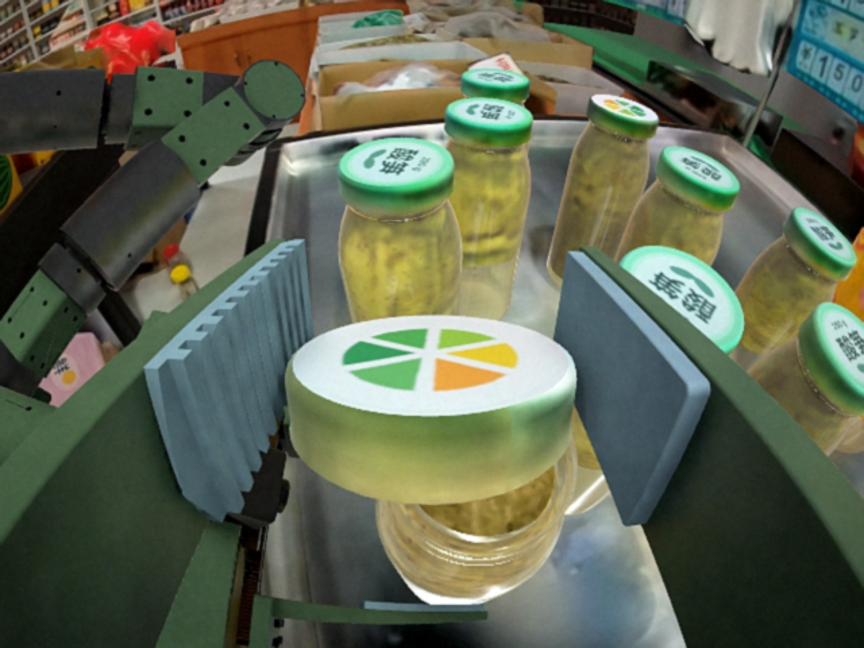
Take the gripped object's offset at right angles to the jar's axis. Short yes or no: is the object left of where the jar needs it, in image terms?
Yes
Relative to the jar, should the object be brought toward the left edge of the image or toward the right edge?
It should be brought toward the right edge.
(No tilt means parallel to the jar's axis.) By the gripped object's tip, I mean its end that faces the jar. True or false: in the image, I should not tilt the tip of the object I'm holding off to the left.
False
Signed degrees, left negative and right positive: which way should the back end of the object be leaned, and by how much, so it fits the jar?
+5°
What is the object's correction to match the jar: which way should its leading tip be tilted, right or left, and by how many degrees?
Left, 5 degrees
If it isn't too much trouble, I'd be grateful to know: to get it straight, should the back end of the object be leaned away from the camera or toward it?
Toward
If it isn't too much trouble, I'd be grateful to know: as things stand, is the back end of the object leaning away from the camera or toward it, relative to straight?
Away
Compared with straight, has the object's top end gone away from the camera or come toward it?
Away
